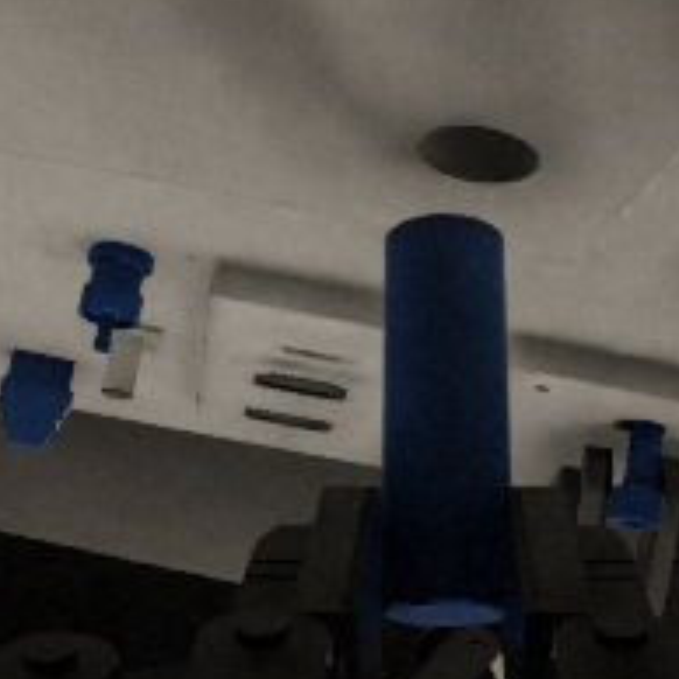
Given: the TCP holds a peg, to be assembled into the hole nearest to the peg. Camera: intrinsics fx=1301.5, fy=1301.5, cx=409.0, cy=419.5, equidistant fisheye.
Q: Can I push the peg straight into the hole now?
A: Not yet. Tilt the peg's rear end 8 deg left and 4 deg farther from the camera, pivoting on its leading end. Shift the peg 3 mm right. Then slide it straight in.
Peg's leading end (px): (444, 239)
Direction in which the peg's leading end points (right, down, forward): [0.00, -0.95, 0.31]
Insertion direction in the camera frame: [0.14, -0.96, 0.25]
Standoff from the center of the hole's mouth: 13 mm
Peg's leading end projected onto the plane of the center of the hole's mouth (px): (456, 154)
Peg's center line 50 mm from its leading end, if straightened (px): (388, 612)
